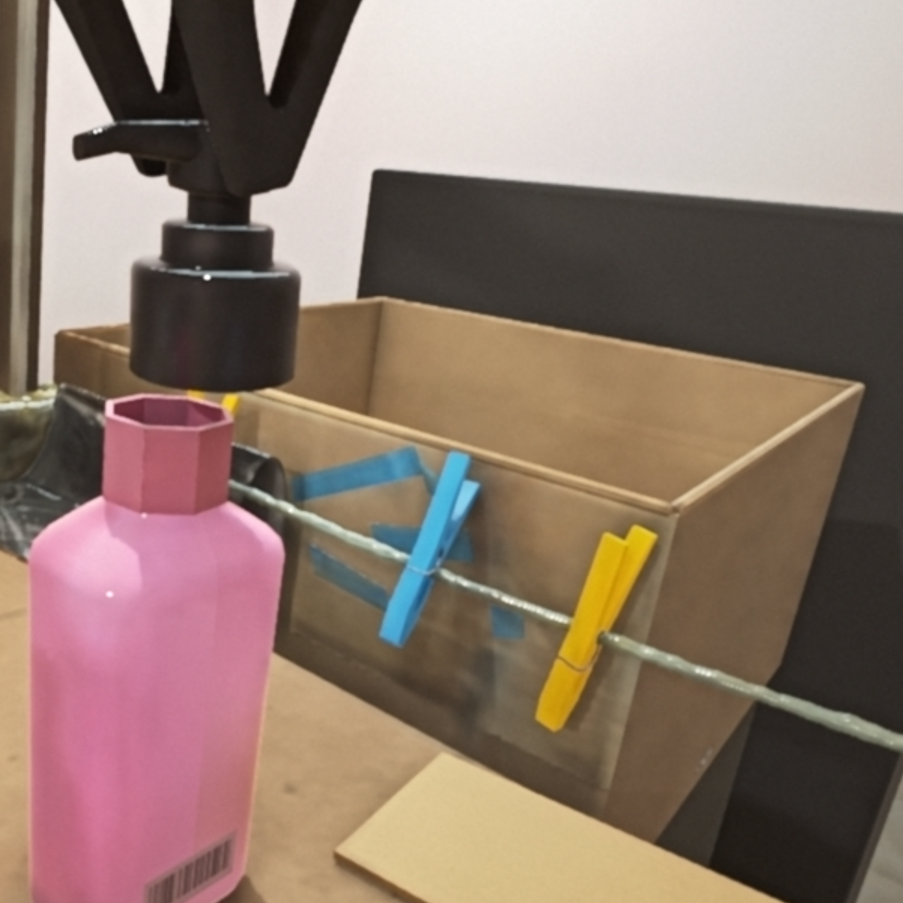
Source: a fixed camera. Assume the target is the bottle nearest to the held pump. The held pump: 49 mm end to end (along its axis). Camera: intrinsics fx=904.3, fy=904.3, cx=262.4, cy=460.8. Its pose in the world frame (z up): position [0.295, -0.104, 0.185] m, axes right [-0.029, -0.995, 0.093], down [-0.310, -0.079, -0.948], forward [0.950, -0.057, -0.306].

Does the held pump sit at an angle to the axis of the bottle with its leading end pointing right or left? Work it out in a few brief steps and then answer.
Leading end at (212, 368)
30 mm back along its center line: (218, 224)
If it were straight, that would be at (223, 223)
The difference has a component of 5.4 px left
At about 4.96 px/mm, that's 5.4 / 4.96 = 1.1 mm
Its back end leans asin(1.1 / 30) = 2° that way, so its leading end points right
Answer: Right
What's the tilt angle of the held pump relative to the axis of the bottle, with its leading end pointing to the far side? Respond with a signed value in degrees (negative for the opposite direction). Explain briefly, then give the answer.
If it were straight, the held pump would be seen about 78° from end-on
It's seen about 74° from end-on
Its back end leans 78 - 74 = 4° to the near side, so its leading end points to the far side
Answer: 4
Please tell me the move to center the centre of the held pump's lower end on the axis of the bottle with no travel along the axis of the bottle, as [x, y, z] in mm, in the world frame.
[5.3, 8.8, 0.0]
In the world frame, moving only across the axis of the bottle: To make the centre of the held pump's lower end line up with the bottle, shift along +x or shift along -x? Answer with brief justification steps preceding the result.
Move right ≈ -8.7 mm, along [0.03, -1.00, 0.00]
Move to the far side ≈ 5.6 mm, along [1.00, 0.03, 0.00]
x: -8.7 × 0.03 + 5.6 × 1.0 = 5.3 mm
Answer: +x
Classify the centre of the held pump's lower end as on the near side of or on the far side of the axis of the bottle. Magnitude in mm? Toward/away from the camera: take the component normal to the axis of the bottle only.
5.6 mm to the near side
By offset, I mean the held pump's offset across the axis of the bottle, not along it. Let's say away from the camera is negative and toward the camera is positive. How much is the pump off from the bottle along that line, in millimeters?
+5.6 mm
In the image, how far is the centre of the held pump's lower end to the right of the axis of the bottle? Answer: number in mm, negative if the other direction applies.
8.7
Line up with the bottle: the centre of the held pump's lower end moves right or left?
Left
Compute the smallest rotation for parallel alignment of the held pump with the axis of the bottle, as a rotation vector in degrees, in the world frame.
[2, 4, 0]
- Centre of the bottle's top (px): (169, 411)
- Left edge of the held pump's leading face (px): (129, 364)
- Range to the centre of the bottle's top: 20.2 cm
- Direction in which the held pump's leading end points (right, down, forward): [-0.06, 0.93, 0.37]
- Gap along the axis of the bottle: 11.7 mm
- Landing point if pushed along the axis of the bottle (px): (208, 420)
